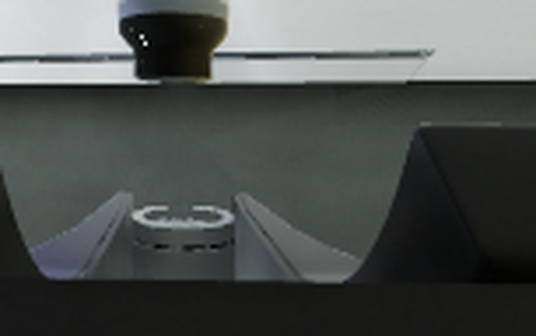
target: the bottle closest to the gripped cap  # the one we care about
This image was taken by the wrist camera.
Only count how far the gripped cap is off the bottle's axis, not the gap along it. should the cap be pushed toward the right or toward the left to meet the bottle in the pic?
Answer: toward the left
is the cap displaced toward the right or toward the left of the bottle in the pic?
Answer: toward the right
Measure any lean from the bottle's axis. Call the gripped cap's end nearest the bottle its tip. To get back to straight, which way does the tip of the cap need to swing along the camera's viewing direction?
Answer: Away from the camera
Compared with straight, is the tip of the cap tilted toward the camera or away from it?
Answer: The tip is tilted 9° toward the camera.
